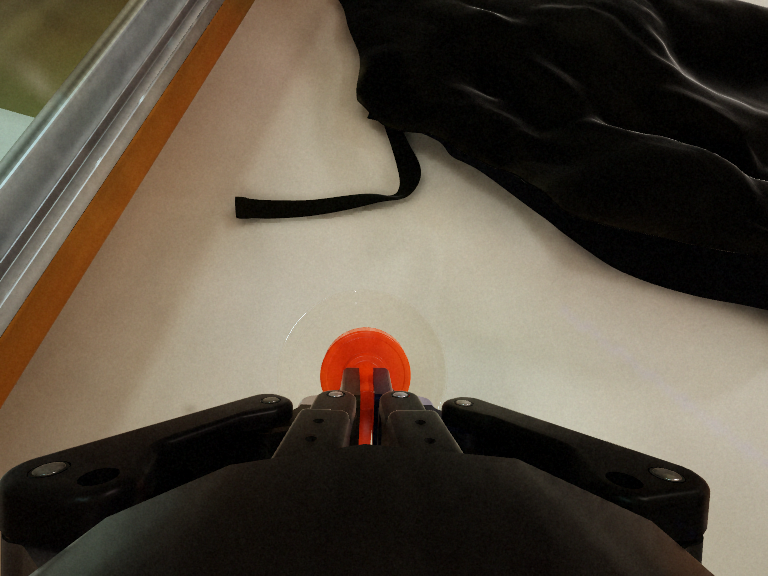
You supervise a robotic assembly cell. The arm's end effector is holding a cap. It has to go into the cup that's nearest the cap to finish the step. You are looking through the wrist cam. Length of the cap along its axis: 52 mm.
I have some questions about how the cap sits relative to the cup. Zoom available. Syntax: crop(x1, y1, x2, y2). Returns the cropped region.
crop(190, 160, 580, 550)
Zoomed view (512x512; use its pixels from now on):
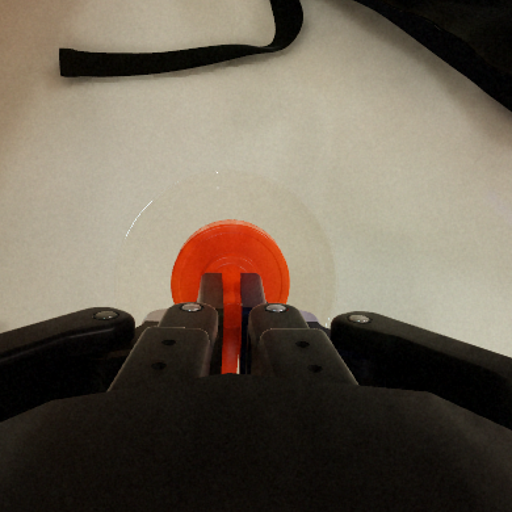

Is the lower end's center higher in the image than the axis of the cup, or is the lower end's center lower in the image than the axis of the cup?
lower

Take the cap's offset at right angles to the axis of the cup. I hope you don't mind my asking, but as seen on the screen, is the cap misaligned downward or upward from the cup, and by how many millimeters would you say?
Downward, 5 mm

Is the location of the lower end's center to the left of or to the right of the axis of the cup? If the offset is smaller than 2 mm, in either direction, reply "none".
none

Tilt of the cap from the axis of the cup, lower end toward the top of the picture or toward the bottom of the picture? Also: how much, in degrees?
up, 20°

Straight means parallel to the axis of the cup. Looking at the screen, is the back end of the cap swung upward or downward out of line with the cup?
downward
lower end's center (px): (230, 279)
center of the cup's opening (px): (227, 274)
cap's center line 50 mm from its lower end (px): (231, 317)
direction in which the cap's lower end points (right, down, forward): [-0.06, 0.01, 1.00]
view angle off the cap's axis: 12°
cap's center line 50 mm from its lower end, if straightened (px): (231, 251)
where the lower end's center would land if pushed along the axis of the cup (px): (229, 287)
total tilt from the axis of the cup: 20°
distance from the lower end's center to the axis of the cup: 0.6 cm
